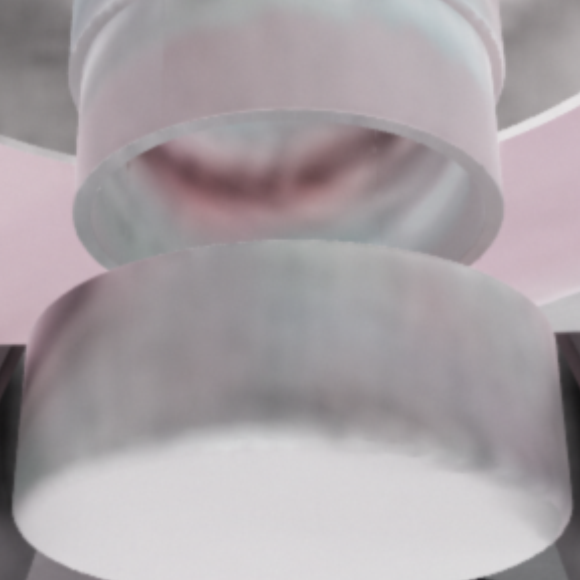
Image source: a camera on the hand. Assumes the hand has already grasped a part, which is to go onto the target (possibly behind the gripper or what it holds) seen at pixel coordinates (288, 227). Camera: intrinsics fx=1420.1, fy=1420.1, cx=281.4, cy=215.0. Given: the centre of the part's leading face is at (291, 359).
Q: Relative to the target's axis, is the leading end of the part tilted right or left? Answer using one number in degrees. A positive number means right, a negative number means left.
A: 0

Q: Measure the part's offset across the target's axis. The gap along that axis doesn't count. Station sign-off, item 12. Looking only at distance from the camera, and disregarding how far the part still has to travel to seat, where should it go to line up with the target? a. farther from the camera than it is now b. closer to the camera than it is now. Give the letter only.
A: b

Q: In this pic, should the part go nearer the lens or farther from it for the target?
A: Nearer

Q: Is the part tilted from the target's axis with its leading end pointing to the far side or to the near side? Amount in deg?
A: 0 deg
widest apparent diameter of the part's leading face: 529 px
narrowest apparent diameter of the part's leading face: 209 px
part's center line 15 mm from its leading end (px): (291, 496)
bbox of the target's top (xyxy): [75, 112, 503, 316]
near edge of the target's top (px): (286, 110)
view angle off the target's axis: 62 deg
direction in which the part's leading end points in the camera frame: [0.00, -0.88, 0.48]

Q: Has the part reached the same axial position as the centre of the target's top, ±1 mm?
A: no
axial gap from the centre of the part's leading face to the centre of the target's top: 12.0 mm
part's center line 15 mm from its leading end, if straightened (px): (293, 496)
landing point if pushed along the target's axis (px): (289, 259)
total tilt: 1 deg
